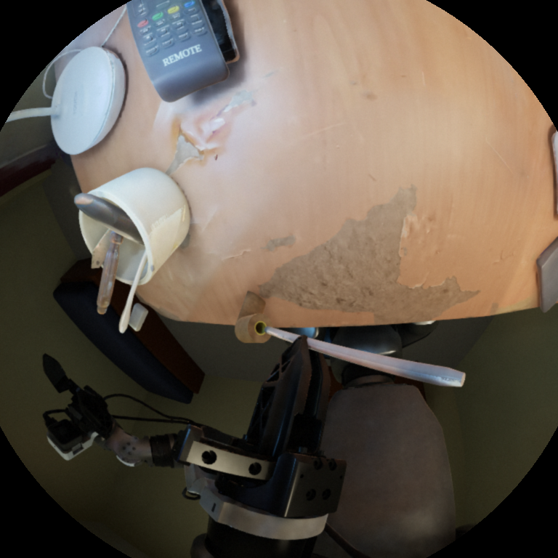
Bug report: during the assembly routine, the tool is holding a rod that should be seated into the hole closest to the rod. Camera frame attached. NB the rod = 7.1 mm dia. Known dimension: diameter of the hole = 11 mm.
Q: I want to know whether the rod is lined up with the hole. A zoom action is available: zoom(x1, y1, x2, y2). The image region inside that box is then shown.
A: zoom(230, 280, 330, 380)
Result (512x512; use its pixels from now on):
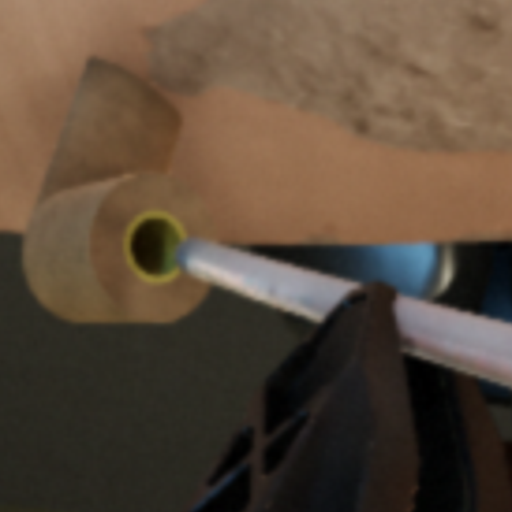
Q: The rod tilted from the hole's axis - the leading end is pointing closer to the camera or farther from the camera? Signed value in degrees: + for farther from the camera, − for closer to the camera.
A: 11
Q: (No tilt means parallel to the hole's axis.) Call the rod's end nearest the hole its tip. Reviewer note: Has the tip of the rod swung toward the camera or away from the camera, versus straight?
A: The tip has swung 11° away from the camera.
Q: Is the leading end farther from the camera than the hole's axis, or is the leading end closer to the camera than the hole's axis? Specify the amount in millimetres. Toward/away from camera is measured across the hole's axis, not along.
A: 5.9 mm farther
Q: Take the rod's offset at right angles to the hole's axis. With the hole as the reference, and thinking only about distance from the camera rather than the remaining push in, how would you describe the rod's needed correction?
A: Closer to the camera
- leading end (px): (192, 255)
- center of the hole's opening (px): (156, 247)
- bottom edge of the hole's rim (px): (160, 276)
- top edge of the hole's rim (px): (153, 217)
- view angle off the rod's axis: 23°
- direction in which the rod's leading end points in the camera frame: [-0.42, 0.09, 0.90]
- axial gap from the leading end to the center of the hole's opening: 2.6 mm
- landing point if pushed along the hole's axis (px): (185, 256)
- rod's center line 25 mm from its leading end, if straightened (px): (272, 246)
